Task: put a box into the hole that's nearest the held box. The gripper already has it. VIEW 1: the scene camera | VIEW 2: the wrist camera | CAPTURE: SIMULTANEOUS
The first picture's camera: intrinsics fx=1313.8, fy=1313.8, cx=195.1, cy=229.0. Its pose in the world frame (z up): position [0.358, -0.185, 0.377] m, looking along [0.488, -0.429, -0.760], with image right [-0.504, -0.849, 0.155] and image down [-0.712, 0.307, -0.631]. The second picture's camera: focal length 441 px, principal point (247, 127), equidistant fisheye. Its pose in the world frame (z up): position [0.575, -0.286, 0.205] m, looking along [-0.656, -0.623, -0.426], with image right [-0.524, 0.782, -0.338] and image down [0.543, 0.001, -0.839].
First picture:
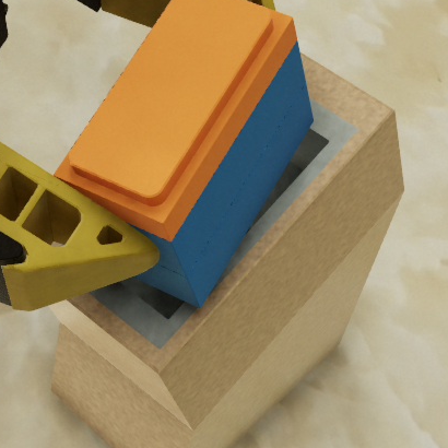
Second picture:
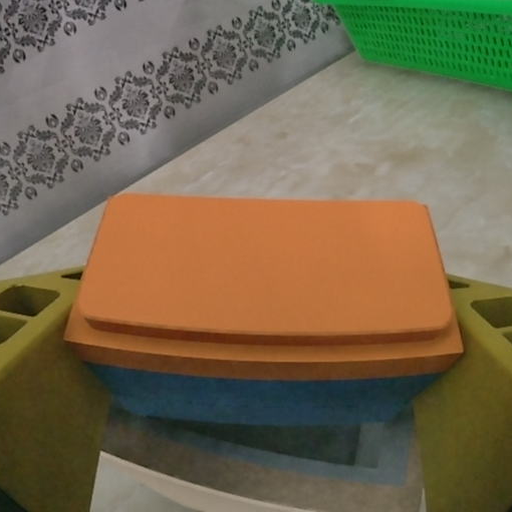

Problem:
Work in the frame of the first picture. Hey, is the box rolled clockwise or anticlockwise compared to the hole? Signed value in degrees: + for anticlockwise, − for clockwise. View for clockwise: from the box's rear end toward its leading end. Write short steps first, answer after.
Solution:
Across its leading end, its midline runs from (150, 285) to (264, 101)
Matched to the hole, that would run from (131, 274) to (283, 111)
So it's rolled about 12° anticlockwise
Final answer: 12
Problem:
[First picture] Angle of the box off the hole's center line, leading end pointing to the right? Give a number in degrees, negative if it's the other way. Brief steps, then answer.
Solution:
Leading end at (209, 191)
50 mm back along its center line: (172, 90)
If it were straight, that would be at (170, 91)
The difference has a component of 2.6 px to the right
At about 4.12 px/mm, that's 2.6 / 4.12 = 0.6 mm
Its rear end leans asin(0.6 / 50) = 1° that way, so its leading end points to the left
Final answer: -1
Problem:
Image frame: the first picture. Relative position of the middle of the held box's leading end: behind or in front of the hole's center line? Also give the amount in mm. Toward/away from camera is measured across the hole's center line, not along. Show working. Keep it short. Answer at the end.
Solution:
The first picture: leading end at (209, 191), hole at (202, 194)
The second picture: leading end at (261, 367), hole at (260, 383)
Let g be the gap along the axis, d the offset away from the first picture's camera, and s the offset to the right in the first picture
s ≈ 2.0 mm
In the first picture it looks 0.2 mm out along the axis: 0.52 g + 0.86 d = 0.2
In the second picture it looks 4.3 mm out along the axis: 0.29 g - 0.75 d + 0.59 s = 4.3
Solving: g = 4.4 mm, d = -2.4 mm
Final answer: 2.4 mm in front
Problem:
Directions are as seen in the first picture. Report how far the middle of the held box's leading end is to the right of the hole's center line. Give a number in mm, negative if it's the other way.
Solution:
2.0
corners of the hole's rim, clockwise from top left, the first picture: (234, 79), (330, 141), (168, 319), (75, 247)
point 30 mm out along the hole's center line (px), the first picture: (180, 139)
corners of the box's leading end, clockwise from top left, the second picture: (150, 306), (377, 313), (388, 421), (130, 412)
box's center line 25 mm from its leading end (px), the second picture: (263, 329)
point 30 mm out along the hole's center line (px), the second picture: (264, 342)
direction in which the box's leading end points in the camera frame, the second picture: [0.01, 0.77, 0.63]
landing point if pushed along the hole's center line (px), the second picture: (261, 372)
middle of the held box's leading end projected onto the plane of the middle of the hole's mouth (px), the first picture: (212, 198)
